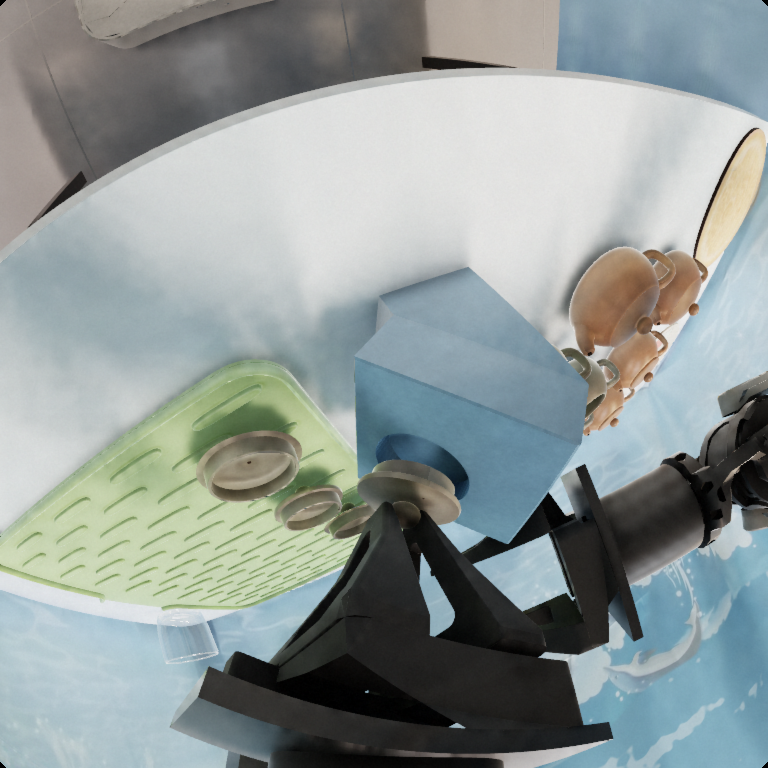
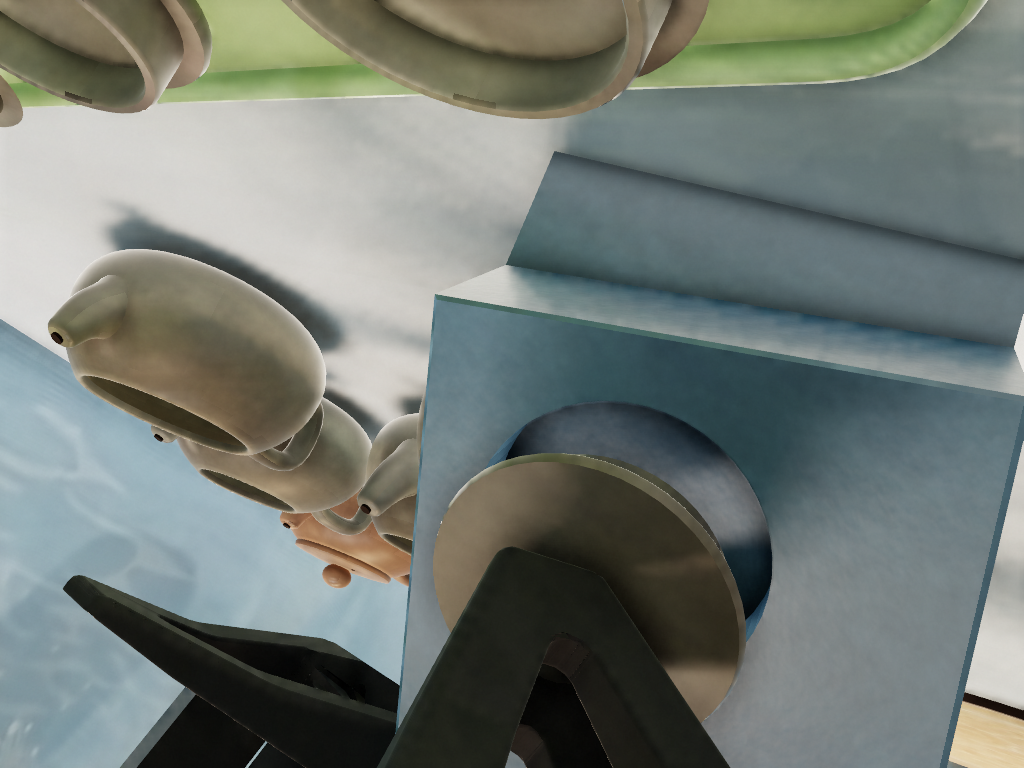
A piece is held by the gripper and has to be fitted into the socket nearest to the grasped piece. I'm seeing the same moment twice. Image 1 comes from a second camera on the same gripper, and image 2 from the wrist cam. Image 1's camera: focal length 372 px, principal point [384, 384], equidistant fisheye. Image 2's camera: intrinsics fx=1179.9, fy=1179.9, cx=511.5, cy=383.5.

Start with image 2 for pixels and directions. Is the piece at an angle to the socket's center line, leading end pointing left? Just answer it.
no
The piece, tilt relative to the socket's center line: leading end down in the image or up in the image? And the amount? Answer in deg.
up, 11°
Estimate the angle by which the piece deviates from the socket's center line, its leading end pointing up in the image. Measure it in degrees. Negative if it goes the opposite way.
11
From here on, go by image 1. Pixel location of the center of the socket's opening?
[420, 471]
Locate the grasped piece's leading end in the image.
[413, 482]
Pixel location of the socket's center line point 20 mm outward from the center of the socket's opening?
[400, 506]
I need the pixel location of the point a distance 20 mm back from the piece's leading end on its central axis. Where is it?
[401, 524]
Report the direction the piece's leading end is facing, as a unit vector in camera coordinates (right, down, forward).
[0.29, -0.72, 0.63]
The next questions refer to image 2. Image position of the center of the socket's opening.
[614, 551]
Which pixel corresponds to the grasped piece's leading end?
[606, 568]
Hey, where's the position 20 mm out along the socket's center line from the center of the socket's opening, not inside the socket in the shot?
[578, 606]
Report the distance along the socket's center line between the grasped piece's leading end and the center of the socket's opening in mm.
6.9 mm
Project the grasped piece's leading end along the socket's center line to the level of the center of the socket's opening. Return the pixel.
[617, 551]
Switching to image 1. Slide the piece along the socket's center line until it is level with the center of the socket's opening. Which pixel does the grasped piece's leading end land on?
[420, 470]
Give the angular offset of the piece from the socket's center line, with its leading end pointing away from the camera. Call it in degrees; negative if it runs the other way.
-4
